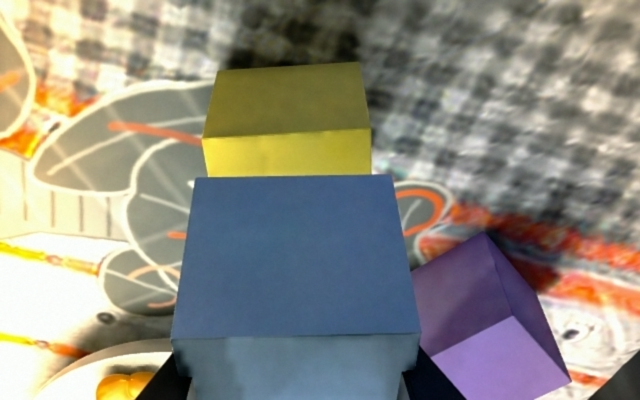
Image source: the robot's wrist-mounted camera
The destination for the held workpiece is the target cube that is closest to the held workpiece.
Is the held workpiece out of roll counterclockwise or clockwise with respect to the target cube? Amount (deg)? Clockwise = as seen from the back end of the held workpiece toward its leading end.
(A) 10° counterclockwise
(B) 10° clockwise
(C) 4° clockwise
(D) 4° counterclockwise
C
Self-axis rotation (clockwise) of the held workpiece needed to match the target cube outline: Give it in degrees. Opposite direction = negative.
-4
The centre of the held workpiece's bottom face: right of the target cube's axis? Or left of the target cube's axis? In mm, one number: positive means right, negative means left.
1.1
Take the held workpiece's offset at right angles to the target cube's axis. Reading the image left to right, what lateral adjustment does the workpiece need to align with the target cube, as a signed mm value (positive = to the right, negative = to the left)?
-1.1 mm
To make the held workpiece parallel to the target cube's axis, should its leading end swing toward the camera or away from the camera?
Away
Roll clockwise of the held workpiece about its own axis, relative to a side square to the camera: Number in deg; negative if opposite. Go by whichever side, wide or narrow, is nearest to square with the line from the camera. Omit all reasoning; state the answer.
0
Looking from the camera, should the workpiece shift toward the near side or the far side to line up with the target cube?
Far side
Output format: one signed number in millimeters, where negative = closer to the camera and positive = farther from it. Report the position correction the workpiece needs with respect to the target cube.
9.3
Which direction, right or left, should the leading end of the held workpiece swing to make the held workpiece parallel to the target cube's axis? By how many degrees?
Right, 1°
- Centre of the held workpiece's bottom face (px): [295, 245]
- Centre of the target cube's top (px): [292, 200]
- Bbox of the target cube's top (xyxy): [199, 127, 373, 264]
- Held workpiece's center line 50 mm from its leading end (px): [297, 375]
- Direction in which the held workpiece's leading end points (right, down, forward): [-0.04, -0.67, 0.74]
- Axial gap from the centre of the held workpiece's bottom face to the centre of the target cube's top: 37.7 mm
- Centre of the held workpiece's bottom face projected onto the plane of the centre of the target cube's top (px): [295, 180]
